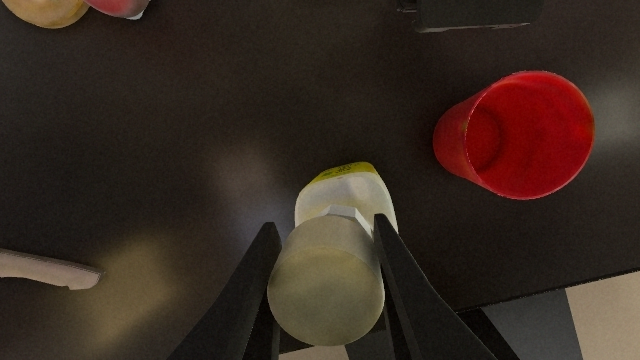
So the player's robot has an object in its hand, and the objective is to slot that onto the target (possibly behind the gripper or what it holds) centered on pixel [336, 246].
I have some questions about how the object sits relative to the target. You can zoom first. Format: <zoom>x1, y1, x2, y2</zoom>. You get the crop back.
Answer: <zoom>250, 170, 400, 320</zoom>
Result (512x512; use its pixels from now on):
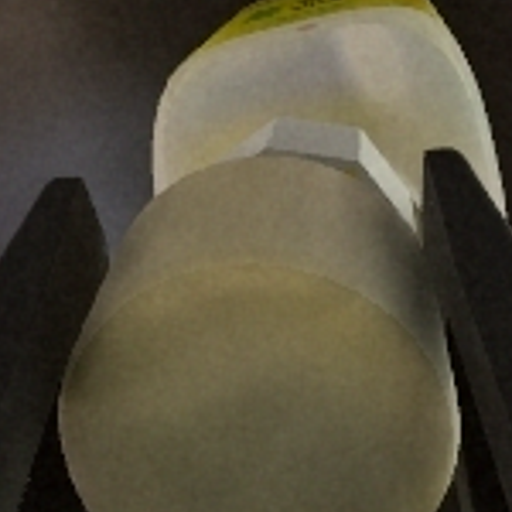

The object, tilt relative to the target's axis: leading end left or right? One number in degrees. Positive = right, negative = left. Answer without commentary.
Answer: -3

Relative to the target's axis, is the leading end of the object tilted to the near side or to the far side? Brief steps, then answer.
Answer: If it were straight, the object would be seen about 24° from end-on
It's seen about 31° from end-on
Its tail end leans 31 - 24 = 7° to the far side, so its leading end points to the near side
Final answer: near side

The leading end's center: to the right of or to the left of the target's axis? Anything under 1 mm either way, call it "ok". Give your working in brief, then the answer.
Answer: Leading end at (269, 310), target at (296, 261)
Gap along the axis ≈ 15.7 mm
Pushed straight on, it lands at (281, 256)
Its miss has a component of 16.4 px left
Scale that way ≈ 8.5 px/mm
Offset = 16.4 / 8.5 = 1.9 mm
Final answer: left
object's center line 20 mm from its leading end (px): (256, 439)
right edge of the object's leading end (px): (434, 340)
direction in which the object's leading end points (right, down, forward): [0.08, -0.26, 0.96]
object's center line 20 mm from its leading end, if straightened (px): (248, 409)
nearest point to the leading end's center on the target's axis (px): (287, 317)
